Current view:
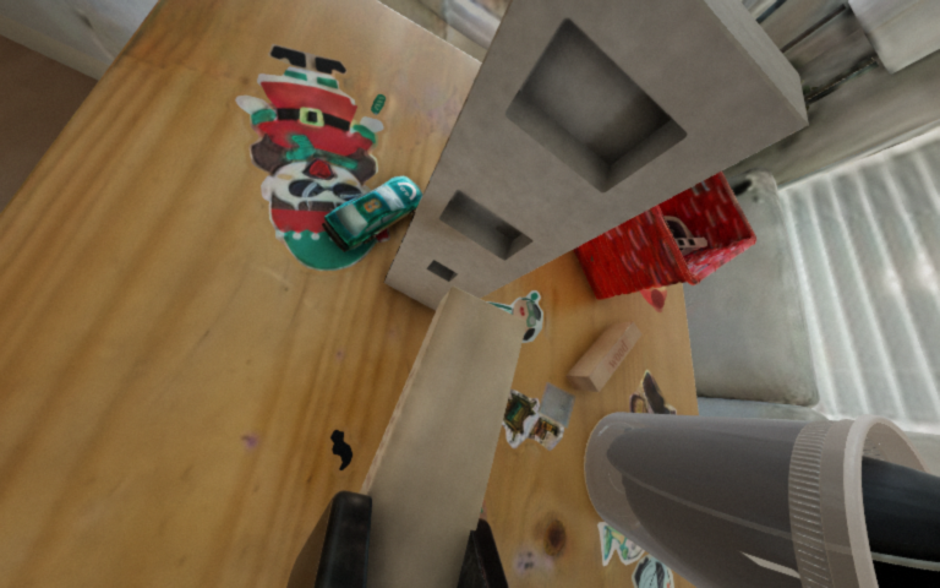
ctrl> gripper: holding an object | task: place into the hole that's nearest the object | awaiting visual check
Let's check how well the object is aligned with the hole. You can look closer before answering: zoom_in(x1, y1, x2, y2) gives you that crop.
zoom_in(180, 18, 750, 588)
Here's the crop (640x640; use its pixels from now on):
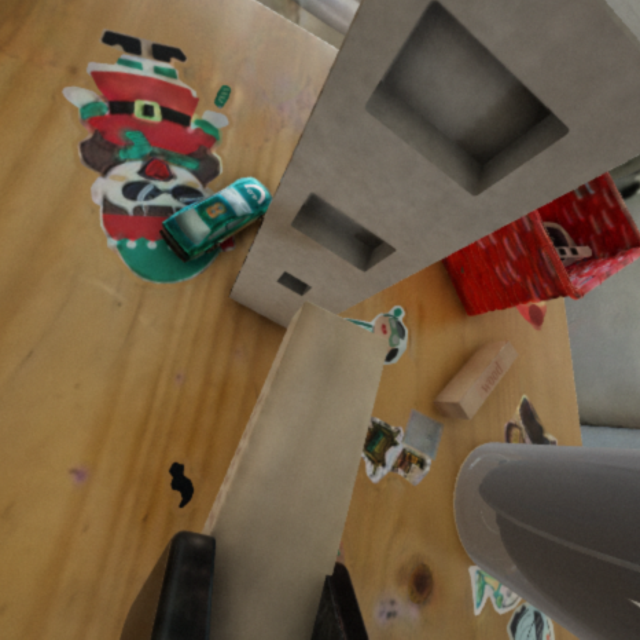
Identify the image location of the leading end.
(338, 328)
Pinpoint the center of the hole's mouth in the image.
(341, 237)
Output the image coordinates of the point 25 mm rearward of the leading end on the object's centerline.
(309, 416)
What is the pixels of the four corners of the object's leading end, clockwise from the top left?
(306, 299), (390, 340), (365, 352), (291, 317)
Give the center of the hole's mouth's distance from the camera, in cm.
10.0 cm
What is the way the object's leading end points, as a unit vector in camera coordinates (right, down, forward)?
[0.31, -0.84, 0.45]
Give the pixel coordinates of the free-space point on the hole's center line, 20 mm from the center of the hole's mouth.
(316, 289)
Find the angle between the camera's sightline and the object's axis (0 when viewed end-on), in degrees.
65
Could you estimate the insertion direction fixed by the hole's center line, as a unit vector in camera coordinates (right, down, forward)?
[0.37, -0.84, 0.40]
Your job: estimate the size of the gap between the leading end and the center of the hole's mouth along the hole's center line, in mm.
28
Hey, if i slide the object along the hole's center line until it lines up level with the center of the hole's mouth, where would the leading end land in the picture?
(369, 253)
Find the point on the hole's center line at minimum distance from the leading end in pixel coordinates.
(306, 311)
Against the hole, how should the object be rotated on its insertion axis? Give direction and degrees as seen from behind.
Clockwise 5°
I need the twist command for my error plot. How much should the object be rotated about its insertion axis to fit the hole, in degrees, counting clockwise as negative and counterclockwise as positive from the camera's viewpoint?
-5°
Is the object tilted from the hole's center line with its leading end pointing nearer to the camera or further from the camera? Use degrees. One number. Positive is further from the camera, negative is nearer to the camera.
4
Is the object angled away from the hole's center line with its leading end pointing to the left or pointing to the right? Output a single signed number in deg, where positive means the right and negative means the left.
-3
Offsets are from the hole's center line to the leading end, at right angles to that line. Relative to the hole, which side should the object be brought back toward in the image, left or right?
Left
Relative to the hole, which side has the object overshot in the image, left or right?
Right
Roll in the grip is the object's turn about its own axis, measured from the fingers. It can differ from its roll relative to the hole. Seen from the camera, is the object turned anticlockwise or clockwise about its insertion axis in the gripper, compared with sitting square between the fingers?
Anticlockwise
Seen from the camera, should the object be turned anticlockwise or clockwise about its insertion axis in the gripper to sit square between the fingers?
Clockwise
